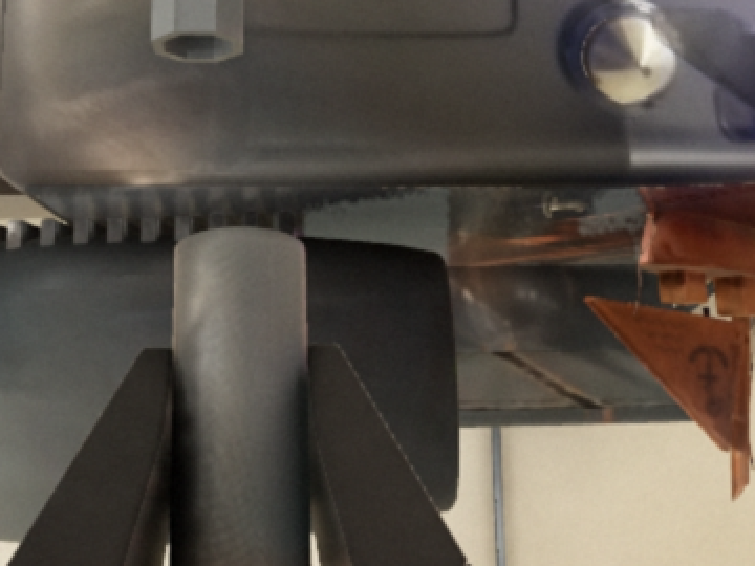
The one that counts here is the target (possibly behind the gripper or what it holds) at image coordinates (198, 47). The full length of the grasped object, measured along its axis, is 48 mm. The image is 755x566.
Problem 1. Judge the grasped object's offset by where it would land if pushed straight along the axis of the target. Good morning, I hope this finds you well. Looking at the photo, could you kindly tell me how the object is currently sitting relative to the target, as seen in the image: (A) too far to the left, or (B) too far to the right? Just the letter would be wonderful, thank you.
B
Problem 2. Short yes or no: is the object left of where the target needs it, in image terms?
No
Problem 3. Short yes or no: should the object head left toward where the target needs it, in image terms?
Yes
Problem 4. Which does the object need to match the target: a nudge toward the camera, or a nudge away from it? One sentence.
It needs a nudge toward the camera.
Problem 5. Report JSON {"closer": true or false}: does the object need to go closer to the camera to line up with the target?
{"closer": true}
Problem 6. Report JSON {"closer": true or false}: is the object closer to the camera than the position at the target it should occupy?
{"closer": false}
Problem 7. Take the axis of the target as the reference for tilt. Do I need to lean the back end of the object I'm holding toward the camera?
No.
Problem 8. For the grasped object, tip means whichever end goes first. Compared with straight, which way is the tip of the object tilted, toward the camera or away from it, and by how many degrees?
Away from the camera, 13°
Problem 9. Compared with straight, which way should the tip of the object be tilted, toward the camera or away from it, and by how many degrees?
Toward the camera, 13°
